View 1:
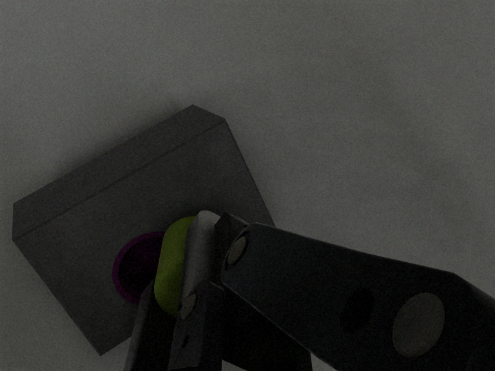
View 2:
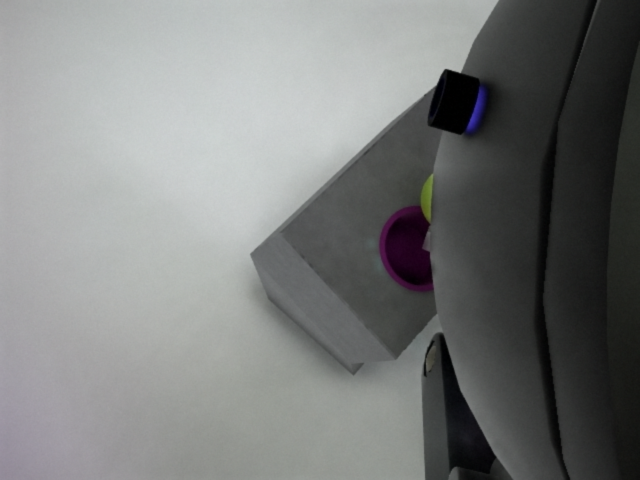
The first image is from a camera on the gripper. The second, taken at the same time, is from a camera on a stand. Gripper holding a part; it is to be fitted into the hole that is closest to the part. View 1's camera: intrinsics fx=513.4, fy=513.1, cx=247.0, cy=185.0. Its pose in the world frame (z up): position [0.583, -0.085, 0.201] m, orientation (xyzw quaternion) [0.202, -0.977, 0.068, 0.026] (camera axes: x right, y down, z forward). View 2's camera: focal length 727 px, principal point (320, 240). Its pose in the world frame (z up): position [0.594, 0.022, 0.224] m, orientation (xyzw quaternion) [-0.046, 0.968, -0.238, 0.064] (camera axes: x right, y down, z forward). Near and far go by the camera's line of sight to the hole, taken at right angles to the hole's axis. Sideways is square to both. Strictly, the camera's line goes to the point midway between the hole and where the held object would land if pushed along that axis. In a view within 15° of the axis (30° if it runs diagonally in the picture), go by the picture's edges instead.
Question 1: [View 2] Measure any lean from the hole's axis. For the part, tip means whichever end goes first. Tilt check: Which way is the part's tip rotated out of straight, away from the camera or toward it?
The tip is rotated 22° away from the camera.
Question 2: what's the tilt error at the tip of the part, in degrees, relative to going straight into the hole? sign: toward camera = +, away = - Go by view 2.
-22°
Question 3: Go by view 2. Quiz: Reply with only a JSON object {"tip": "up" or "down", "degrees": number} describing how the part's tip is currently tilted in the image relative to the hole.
{"tip": "up", "degrees": 7}
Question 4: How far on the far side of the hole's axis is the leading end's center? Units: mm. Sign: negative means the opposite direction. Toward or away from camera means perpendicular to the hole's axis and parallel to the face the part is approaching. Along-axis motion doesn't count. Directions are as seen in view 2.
12.3
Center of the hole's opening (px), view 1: (153, 269)
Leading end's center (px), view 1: (195, 244)
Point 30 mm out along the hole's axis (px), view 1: (180, 317)
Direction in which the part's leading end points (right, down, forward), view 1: [-0.02, -0.44, 0.90]
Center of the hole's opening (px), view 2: (419, 248)
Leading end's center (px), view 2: (455, 199)
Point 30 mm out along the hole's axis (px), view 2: (474, 226)
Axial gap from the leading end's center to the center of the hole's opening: 7.9 mm
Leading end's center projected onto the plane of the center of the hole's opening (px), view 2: (441, 206)
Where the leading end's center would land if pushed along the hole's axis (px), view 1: (188, 234)
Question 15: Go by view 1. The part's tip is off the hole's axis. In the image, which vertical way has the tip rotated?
Up
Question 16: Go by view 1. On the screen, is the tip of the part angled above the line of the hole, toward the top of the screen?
Yes
